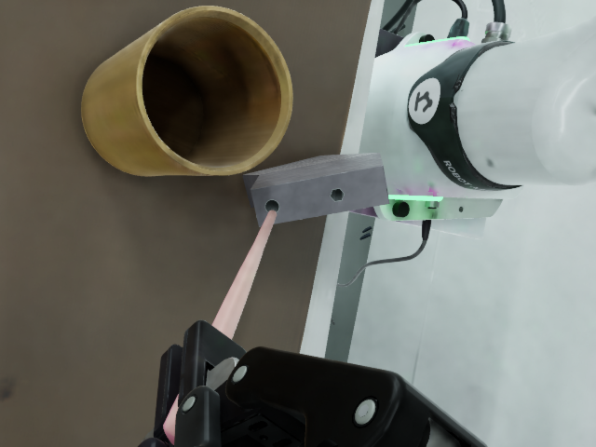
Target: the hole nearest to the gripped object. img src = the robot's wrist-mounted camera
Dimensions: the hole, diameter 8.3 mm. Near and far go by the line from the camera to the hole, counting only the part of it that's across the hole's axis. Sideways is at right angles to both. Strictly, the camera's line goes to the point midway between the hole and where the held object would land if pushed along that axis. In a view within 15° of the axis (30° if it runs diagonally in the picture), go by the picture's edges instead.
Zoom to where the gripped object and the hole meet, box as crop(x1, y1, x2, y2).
crop(230, 150, 330, 250)
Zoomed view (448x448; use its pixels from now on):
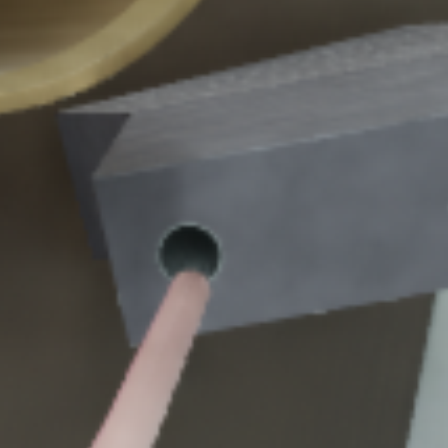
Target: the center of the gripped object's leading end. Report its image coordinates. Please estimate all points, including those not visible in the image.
(191, 287)
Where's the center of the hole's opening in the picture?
(189, 255)
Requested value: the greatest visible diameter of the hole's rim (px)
61 px
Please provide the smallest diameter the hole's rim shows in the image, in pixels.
58 px
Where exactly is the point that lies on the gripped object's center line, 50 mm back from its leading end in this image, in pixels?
(143, 398)
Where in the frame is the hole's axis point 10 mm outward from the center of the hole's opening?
(181, 274)
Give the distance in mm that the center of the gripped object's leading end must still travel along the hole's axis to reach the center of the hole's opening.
22.9 mm
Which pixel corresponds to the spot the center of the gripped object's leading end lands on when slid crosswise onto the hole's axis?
(170, 300)
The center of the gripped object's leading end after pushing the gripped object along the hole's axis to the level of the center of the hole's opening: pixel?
(209, 243)
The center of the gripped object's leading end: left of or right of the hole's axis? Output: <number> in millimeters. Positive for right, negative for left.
1.9
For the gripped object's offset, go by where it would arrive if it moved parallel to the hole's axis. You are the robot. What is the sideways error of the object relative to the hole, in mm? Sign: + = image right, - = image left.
+1.9 mm
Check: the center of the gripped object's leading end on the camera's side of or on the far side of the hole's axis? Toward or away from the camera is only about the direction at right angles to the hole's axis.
camera's side
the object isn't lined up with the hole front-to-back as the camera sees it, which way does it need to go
back, away from the camera
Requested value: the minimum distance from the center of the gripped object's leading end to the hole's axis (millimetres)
3.3 mm
